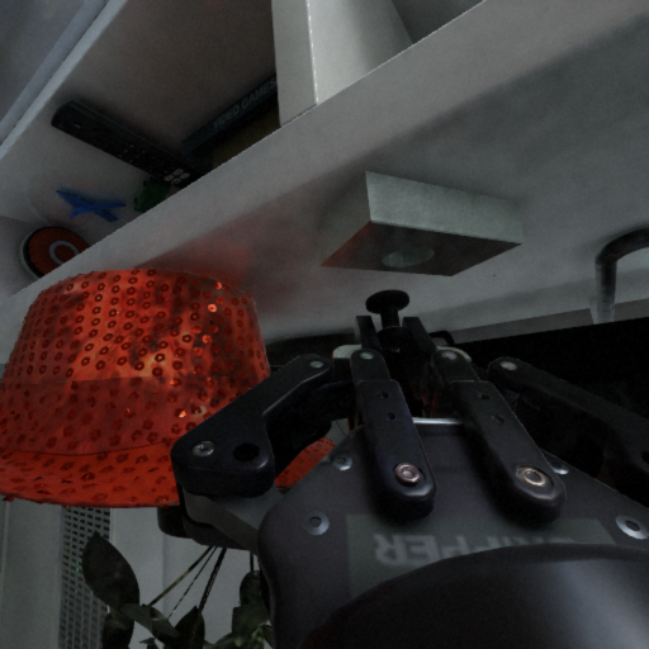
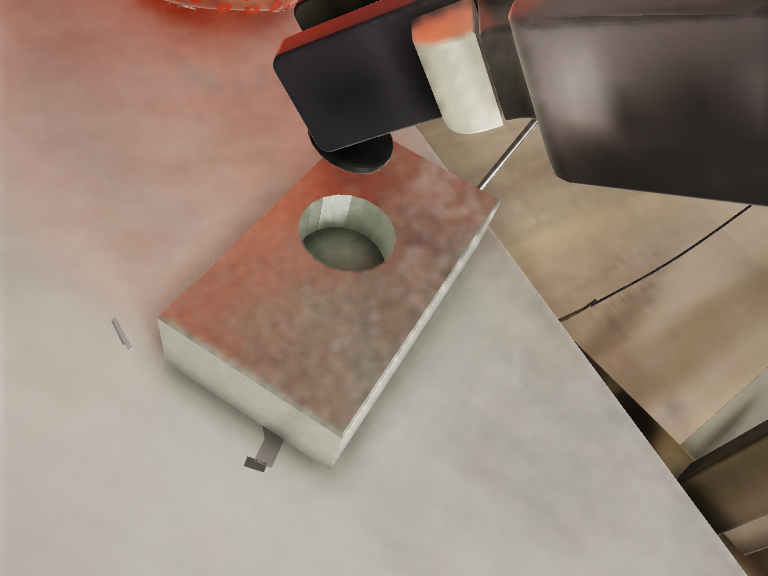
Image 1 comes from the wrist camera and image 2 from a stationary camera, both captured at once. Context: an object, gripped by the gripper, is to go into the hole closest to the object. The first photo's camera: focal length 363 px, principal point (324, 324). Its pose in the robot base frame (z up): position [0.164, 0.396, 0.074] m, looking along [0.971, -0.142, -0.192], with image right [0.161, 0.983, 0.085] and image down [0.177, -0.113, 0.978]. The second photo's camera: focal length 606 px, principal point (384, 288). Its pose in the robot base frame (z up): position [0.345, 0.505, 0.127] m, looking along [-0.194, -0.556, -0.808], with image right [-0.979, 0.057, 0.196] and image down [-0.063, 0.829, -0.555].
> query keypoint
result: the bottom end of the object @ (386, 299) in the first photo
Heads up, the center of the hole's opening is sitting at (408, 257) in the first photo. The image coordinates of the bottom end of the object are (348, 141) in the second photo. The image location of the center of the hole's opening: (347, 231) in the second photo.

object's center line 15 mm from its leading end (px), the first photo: (391, 329)
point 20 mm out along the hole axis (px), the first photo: (414, 300)
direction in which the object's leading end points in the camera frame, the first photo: [-0.08, -0.92, 0.39]
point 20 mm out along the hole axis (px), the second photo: (361, 172)
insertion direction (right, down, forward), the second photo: [-0.20, 0.55, 0.81]
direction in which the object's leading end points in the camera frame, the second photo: [-0.40, 0.51, 0.77]
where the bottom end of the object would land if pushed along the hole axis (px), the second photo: (338, 194)
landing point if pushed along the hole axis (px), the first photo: (382, 262)

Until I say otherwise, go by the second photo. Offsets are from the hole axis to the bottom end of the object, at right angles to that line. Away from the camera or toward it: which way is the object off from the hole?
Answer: away

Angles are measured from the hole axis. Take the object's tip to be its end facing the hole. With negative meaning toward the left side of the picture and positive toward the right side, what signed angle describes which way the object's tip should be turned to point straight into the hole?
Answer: +12°

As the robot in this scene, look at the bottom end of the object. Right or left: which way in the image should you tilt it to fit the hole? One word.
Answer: right

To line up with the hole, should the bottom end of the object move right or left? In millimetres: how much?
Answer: right, 4.2 mm

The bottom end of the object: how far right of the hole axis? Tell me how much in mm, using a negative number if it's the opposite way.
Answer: -4.2
